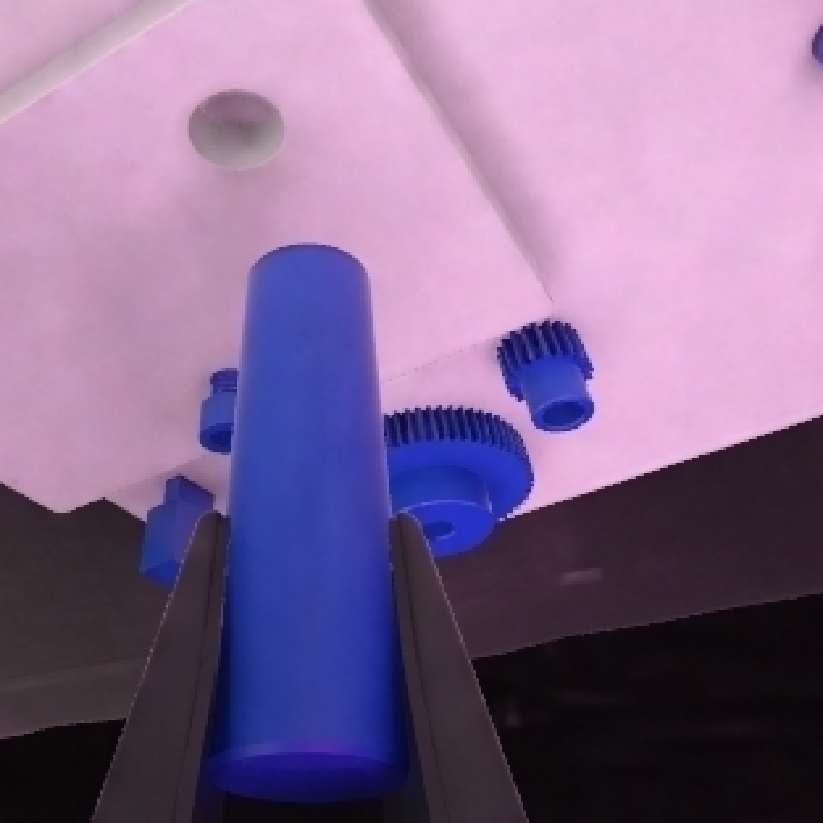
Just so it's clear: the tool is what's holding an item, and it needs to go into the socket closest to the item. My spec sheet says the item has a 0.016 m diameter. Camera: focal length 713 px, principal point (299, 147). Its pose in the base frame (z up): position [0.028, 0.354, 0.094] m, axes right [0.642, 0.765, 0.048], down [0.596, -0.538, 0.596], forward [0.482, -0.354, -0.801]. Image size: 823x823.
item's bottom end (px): (308, 283)
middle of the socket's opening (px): (236, 132)
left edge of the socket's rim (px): (188, 132)
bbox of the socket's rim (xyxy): [188, 91, 284, 169]
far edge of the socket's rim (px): (238, 169)
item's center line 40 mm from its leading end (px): (307, 641)
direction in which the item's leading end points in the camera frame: [0.01, -0.61, 0.79]
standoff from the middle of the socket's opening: 40 mm
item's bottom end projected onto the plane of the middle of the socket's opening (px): (295, 110)
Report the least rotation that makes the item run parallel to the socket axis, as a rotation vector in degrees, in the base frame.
[-3, 1, 0]
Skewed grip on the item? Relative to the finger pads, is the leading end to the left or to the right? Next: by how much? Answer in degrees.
0°
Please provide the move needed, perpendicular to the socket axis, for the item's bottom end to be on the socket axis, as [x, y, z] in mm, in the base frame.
[-3.5, -10.6, 0.0]
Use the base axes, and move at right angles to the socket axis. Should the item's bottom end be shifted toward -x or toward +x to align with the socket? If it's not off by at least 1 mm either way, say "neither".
-x
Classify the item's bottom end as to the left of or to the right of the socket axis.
right
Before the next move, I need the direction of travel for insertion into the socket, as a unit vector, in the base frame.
[0.00, 0.00, -1.00]
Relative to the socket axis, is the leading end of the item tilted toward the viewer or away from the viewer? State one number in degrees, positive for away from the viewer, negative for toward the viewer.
-1
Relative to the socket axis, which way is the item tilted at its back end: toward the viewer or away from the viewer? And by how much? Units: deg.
away, 1°
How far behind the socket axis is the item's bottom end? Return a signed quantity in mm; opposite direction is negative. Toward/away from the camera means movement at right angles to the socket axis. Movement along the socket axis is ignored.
-4
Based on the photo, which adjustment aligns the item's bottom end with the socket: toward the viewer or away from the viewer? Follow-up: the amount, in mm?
away, 4 mm
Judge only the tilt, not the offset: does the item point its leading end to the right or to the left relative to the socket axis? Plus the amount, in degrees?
right, 3°
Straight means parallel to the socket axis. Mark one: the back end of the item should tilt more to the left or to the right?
right
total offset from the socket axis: 11 mm
